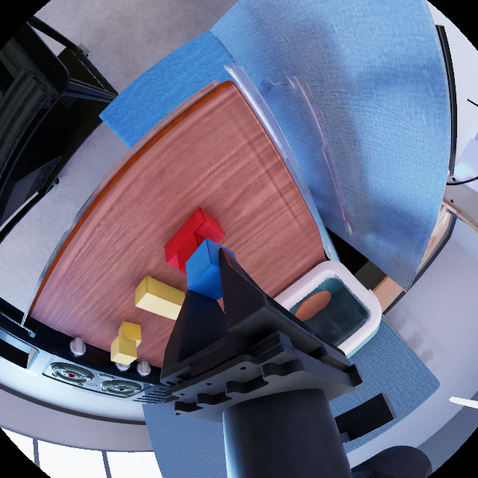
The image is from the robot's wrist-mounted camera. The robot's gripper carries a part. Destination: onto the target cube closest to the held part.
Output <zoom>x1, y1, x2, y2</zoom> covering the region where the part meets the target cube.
<zoom>160, 180, 290, 310</zoom>
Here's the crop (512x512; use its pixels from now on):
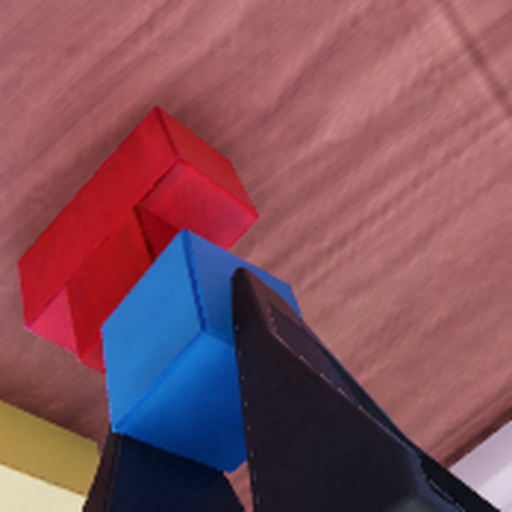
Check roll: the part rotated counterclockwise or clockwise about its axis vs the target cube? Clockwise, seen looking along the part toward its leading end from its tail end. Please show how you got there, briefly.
Across its leading end, its midline runs from (154, 350) to (240, 255)
Matched to the target cube, that would run from (148, 347) to (245, 259)
So it's rolled about 6° counterclockwise
Answer: Counterclockwise
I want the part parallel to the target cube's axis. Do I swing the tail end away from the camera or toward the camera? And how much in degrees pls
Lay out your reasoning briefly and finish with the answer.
If it were straight, the part would be seen about 41° from end-on
It's seen about 42° from end-on
Its tail end leans 42 - 41 = 1° away from the camera, so its leading end points toward the camera
Answer: Toward, 1 deg
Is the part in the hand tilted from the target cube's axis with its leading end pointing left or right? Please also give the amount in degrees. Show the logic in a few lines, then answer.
Leading end at (195, 305)
20 mm back along its center line: (211, 374)
If it were straight, that would be at (220, 370)
The difference has a component of 9.8 px left
At about 5.33 px/mm, that's 9.8 / 5.33 = 1.8 mm
Its tail end leans asin(1.8 / 20) = 5° that way, so its leading end points right
Answer: Right, 5 deg
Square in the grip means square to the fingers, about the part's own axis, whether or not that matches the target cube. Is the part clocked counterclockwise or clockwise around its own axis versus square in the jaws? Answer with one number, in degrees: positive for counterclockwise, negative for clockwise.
6
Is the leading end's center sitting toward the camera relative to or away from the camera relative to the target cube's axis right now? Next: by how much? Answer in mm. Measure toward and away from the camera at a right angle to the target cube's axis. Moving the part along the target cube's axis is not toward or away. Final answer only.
Toward, 14.5 mm
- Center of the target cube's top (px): (168, 346)
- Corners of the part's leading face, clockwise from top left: (182, 225), (292, 284), (207, 373), (98, 325)
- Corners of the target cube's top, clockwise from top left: (161, 270), (259, 330), (175, 411), (74, 362)
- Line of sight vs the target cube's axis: 43 deg
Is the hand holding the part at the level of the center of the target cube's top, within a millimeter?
No
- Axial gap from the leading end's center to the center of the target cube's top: 6.6 mm
